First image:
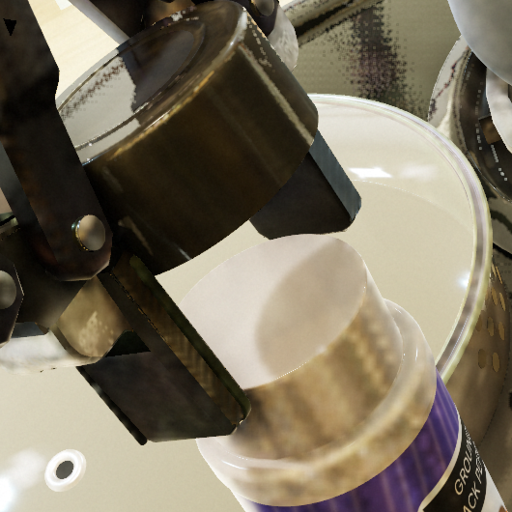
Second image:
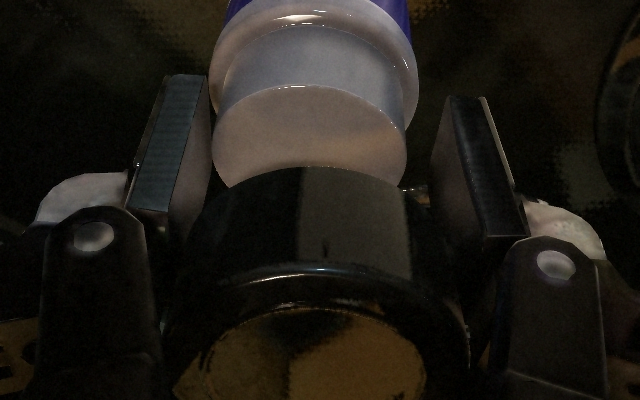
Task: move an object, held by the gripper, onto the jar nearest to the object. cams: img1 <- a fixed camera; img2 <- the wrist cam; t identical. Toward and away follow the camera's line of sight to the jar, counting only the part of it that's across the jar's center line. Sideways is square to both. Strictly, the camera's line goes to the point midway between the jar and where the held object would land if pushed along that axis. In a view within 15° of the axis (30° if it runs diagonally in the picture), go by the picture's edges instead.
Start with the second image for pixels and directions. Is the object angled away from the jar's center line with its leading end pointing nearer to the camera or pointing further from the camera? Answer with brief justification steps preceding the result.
If it were straight, the object would be seen about 58° from end-on
It's seen about 46° from end-on
Its rear end leans 58 - 46 = 12° nearer to the camera, so its leading end points further from the camera
Answer: further

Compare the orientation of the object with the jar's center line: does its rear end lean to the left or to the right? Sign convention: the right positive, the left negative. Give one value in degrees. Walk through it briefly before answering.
Leading end at [316, 272]
20 mm back along its center line: [314, 374]
If it were straight, that would be at [311, 388]
The difference has a component of 1.8 px to the right
At about 6.95 px/mm, that's 1.8 / 6.95 = 0.3 mm
Its rear end leans asin(0.3 / 20) = 1° that way, so its leading end points to the left
Answer: +1

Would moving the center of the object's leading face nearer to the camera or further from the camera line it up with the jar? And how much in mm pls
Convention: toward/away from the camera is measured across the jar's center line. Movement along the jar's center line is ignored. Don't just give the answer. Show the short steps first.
The second image: leading end at [316, 272], jar at [308, 162]
The first image: leading end at [204, 186], jar at [262, 307]
Let g be the gap along the axis, d the offset away from the second image's camera, and s the offset to the right in the second image
s ≈ 2.6 mm
In the second image it looks 18.3 mm out along the axis: 0.73 g + 0.68 d - 0.01 s = 18.3
In the first image it looks 21.6 mm out along the axis: 0.81 g - 0.4 d + 0.43 s = 21.6
Solving: g = 25.2 mm, d = -0.1 mm
Answer: further, 0.1 mm

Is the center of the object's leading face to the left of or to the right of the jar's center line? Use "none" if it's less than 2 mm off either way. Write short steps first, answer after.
Leading end at [316, 272], jar at [308, 162]
Gap along the axis ≈ 25.2 mm
Pushed straight on, it lands at [321, 163]
Its miss has a component of 13.1 px to the right
Scale that way ≈ 5.13 px/mm
Offset = 13.1 / 5.13 = 2.6 mm
Answer: right
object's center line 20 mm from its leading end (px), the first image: [127, 89]
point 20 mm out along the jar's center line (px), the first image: [212, 221]
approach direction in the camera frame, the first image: [0.33, 0.69, 0.65]
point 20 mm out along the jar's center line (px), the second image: [302, 247]
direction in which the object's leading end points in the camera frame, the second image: [0.01, -0.62, 0.78]
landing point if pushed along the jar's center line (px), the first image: [267, 297]

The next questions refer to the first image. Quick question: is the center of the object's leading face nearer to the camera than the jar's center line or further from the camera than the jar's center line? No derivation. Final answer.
further

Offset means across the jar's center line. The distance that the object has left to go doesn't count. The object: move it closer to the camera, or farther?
Closer
